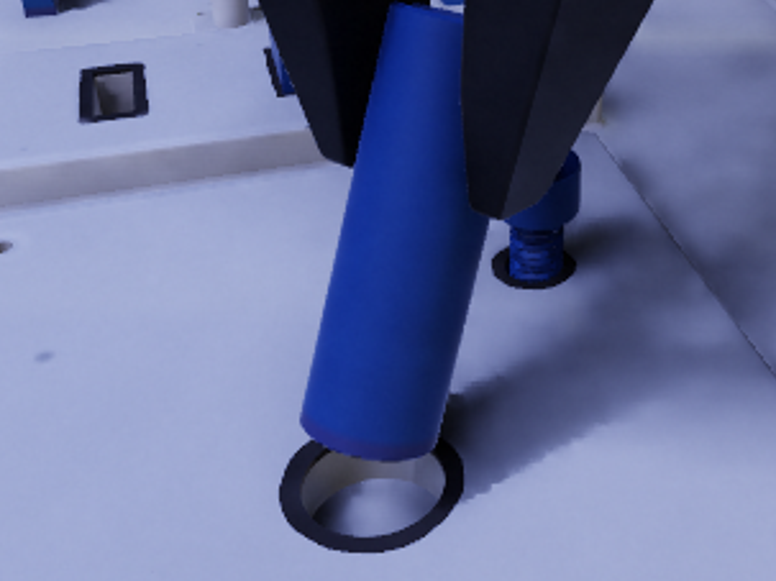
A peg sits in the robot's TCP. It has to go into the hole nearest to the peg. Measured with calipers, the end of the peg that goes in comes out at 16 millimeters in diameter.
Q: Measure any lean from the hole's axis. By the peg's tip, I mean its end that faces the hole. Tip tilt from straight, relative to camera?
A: 19° toward the camera.
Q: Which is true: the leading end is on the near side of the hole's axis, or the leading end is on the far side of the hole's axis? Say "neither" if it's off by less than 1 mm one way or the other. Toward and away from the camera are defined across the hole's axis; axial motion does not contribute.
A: neither
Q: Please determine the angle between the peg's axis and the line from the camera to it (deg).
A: 67°
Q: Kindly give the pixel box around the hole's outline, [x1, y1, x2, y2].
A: [300, 432, 444, 537]
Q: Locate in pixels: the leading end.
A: (367, 433)
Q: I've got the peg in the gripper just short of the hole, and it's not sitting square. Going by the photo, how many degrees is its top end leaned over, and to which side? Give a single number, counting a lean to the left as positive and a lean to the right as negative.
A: -16°
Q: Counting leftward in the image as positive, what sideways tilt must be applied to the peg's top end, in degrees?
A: 16°
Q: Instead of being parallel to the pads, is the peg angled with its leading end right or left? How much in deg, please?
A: 0°
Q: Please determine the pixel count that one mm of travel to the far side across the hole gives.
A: 6.0
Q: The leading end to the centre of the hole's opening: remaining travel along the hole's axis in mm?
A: 8.0 mm
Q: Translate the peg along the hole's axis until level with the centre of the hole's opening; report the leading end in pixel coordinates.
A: (372, 483)
